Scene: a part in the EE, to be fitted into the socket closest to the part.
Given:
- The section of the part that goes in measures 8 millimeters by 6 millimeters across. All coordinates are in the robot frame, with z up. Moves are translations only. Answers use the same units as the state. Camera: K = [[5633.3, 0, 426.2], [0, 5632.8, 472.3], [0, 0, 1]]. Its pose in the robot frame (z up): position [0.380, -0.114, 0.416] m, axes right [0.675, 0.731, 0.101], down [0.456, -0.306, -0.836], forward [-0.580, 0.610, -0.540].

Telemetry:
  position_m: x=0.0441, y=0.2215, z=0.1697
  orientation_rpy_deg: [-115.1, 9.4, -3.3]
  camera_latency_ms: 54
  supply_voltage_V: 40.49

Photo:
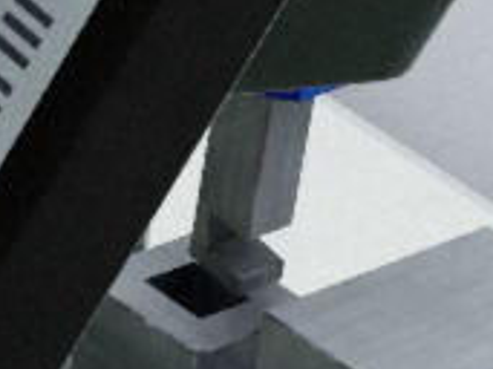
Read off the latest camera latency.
54 ms
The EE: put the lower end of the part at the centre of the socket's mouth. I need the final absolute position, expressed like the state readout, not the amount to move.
x=0.0416, y=0.2192, z=0.1666
